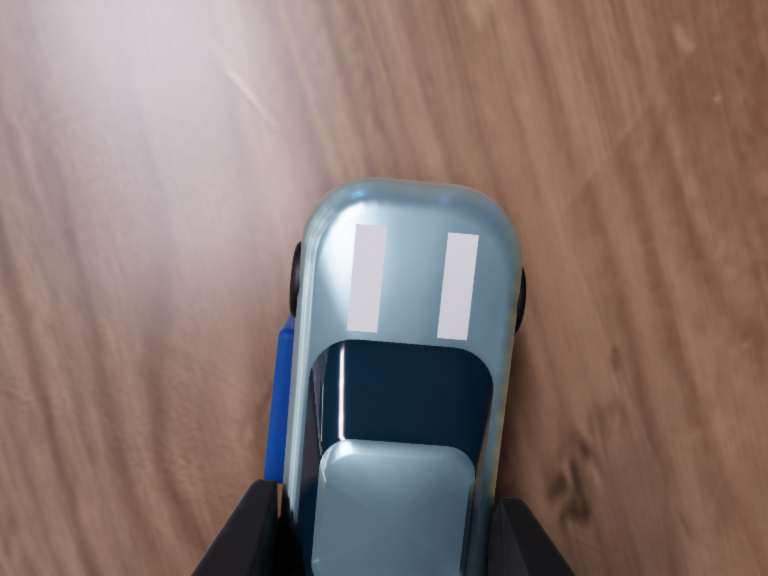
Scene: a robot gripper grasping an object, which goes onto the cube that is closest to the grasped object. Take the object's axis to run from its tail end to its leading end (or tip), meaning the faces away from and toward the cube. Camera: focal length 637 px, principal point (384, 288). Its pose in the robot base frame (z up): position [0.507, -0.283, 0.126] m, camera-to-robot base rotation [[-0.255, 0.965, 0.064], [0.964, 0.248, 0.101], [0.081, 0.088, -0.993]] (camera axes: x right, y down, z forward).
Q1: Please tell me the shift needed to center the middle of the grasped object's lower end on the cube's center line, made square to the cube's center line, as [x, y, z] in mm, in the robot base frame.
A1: [2.0, -6.1, 0.0]

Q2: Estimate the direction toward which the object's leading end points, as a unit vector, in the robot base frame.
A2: [-0.06, 0.03, -1.00]

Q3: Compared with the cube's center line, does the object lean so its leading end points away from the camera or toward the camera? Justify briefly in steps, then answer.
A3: If it were straight, the object would be seen about 17° from end-on
It's seen about 19° from end-on
Its tail end leans 19 - 17 = 2° away from the camera, so its leading end points toward the camera
So: Toward

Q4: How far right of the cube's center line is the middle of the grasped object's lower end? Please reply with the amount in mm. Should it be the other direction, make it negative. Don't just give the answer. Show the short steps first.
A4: Leading end at (390, 416), cube at (349, 415)
Gap along the axis ≈ 2.5 mm
Pushed straight on, it lands at (389, 411)
Its miss has a component of 39.7 px right
Scale that way ≈ 6.24 px/mm
Offset = 39.7 / 6.24 = 6.4 mm
So: 6.4

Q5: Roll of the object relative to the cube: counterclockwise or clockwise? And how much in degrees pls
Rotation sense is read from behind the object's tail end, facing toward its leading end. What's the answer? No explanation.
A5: Counterclockwise, 1°

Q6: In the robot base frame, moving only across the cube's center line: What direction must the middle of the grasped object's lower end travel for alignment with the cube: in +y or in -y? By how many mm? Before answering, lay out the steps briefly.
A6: Move right ≈ -6.4 mm, along [-0.44, 0.90, 0.00]
Move away from the camera ≈ -0.8 mm, along [0.90, 0.44, 0.00]
y: -6.4 × 0.9 + -0.8 × 0.44 = -6.1 mm
So: -y, 6.1 mm

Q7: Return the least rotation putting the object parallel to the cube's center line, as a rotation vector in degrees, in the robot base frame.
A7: [-2, -3, 0]

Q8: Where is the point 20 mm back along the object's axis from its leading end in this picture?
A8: (398, 469)

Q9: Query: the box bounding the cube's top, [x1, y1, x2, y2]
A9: [260, 327, 438, 499]

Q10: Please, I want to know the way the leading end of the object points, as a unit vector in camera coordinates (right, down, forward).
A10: [-0.04, -0.14, 0.99]
